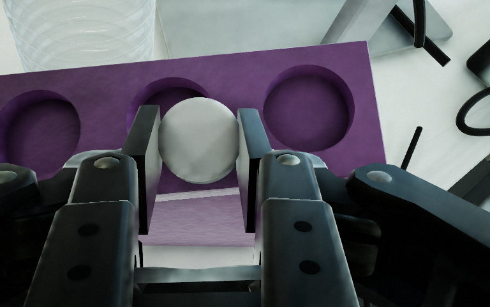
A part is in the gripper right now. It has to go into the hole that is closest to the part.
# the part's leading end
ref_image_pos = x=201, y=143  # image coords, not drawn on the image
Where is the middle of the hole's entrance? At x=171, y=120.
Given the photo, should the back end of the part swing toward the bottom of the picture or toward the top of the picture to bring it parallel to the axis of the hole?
up

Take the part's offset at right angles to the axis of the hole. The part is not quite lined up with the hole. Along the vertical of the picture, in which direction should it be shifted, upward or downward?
Upward

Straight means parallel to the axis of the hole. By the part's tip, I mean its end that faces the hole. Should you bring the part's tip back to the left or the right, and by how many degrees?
The right, 5°

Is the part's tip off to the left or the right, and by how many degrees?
The left, 5°
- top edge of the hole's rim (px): x=173, y=76
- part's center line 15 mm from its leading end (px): x=199, y=139
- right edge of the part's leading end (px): x=242, y=143
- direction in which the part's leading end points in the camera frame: [-0.06, 0.05, 1.00]
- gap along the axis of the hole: 8.5 mm
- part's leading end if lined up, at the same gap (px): x=166, y=112
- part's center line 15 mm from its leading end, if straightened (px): x=195, y=131
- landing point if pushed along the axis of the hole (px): x=204, y=148
